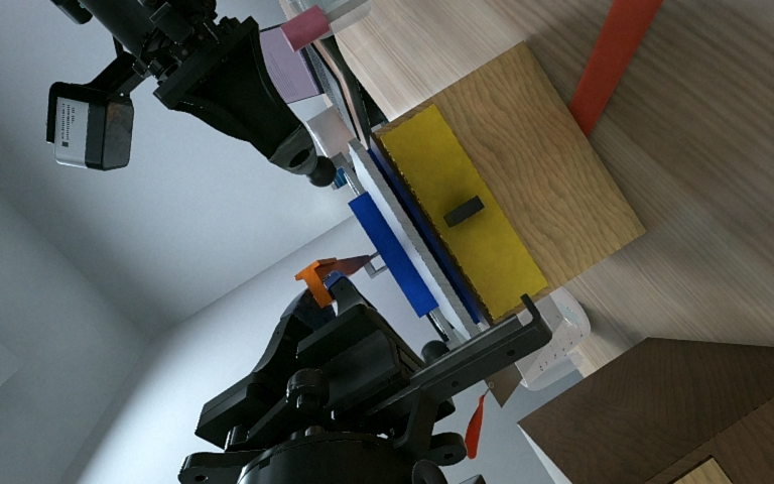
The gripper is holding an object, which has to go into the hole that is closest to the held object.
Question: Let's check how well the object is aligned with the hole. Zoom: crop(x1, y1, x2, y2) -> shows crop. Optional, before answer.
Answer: crop(300, 190, 410, 300)
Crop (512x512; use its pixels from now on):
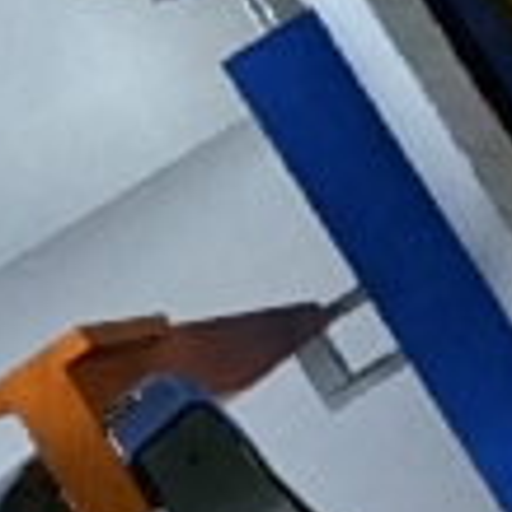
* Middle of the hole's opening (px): [365, 336]
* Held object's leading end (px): [306, 324]
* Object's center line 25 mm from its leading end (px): [259, 334]
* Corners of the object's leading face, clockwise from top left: [279, 324], [317, 299], [334, 325], [296, 350]
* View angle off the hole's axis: 1.3°
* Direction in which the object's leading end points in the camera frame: [0.24, -0.02, 0.97]
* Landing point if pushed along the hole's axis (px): [307, 324]
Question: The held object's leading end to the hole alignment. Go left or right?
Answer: Right
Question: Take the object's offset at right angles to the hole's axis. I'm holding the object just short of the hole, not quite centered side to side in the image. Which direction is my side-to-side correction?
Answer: Rightward.
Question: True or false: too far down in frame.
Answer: False
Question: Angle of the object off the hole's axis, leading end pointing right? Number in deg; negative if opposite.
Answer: 14.8
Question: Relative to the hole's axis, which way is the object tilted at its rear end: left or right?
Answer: Left
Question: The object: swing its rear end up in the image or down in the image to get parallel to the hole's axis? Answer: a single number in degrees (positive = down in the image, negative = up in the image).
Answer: -2.6
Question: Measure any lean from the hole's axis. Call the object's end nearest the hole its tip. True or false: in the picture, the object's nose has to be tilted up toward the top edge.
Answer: False
